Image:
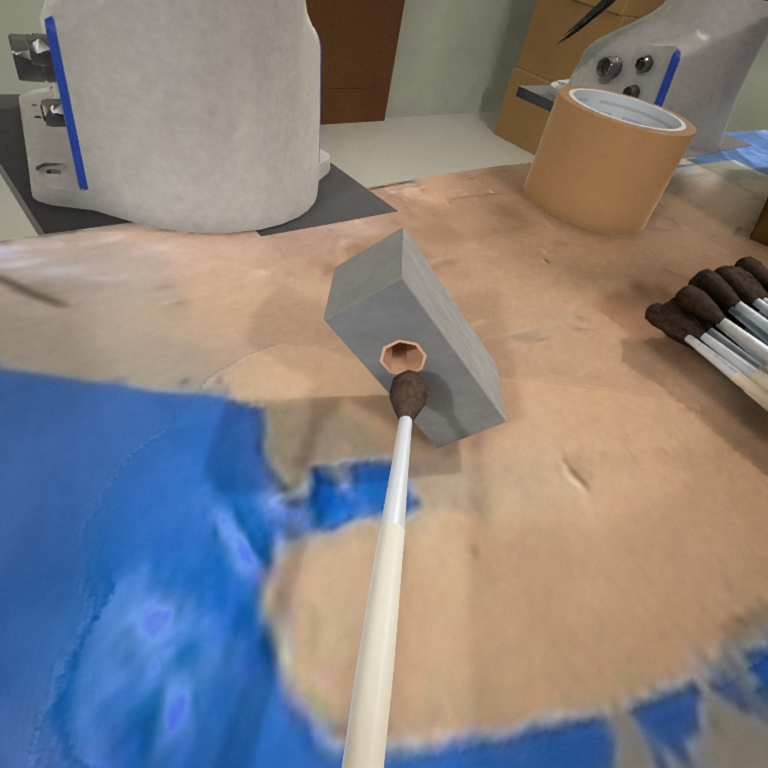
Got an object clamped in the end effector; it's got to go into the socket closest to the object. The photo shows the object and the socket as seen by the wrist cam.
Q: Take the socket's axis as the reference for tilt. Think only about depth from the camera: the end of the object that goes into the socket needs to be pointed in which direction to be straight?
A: Toward the camera

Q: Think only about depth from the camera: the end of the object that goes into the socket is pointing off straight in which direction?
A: Away from the camera

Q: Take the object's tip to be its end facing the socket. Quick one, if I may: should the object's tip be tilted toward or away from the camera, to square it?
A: Toward

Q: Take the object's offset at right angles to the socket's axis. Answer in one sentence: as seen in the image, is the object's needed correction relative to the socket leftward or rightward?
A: Its needed correction is leftward.

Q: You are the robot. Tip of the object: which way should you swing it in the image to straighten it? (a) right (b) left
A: b

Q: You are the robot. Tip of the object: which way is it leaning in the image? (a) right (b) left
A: a

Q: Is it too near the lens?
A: No

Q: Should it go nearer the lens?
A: Yes
